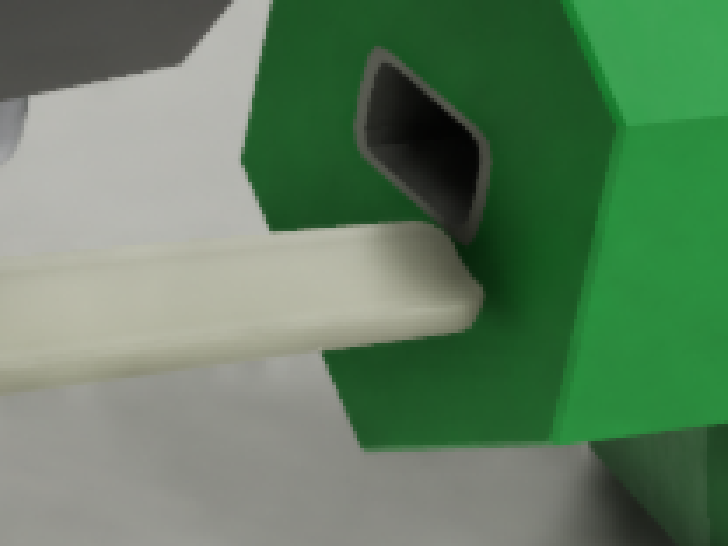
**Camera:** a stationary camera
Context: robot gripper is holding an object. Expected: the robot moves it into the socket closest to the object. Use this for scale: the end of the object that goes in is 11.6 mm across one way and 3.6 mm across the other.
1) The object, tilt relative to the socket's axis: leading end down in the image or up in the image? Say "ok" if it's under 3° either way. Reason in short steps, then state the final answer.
Leading end at (462, 273)
30 mm back along its center line: (131, 310)
If it were straight, that would be at (137, 313)
The difference has a component of 2.9 px up in the image
At about 13.0 px/mm, that's 2.9 / 13.0 = 0.2 mm
Its back end leans asin(0.2 / 30) = 0° that way
Answer: ok

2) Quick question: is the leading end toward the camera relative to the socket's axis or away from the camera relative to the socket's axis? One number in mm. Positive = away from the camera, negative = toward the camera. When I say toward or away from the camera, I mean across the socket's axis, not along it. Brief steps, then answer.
Leading end at (462, 273), socket at (422, 144)
Gap along the axis ≈ 0.6 mm
Pushed straight in, it lands at (468, 272)
Its miss has a component of 31.4 px toward the camera
Scale that way ≈ 6.87 px/mm
Offset = 31.4 / 6.87 = 4.6 mm
Answer: -4.6

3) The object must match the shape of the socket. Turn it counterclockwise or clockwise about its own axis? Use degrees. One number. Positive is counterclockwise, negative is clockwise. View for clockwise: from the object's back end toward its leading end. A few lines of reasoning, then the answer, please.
Across its leading end, its midline runs from (435, 230) to (489, 316)
Matched to the socket, that would run from (431, 244) to (493, 302)
So it's rolled about 16° clockwise
Answer: 16

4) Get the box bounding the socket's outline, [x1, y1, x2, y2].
[366, 63, 479, 227]

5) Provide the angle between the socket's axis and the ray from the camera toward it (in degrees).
57°

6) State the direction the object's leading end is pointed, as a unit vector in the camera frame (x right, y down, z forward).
[0.83, -0.08, 0.55]
